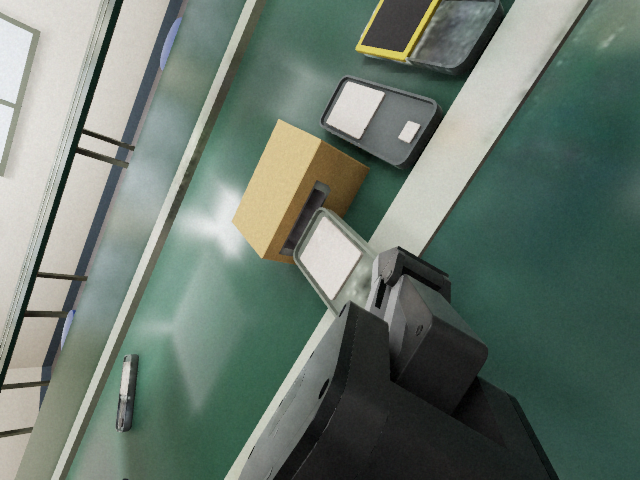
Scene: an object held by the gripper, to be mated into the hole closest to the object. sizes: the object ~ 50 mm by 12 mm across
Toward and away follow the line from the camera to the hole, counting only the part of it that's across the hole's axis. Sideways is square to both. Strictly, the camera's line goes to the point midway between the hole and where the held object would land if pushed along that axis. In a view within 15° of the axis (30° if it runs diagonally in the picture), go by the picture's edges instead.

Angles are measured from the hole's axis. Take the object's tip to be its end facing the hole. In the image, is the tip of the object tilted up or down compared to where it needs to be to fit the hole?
up

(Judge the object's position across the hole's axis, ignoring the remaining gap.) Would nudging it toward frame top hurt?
No

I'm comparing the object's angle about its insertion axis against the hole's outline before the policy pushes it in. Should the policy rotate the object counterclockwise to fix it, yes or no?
No.

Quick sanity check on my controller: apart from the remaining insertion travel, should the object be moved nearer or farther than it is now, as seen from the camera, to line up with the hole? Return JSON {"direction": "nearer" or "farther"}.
{"direction": "nearer"}
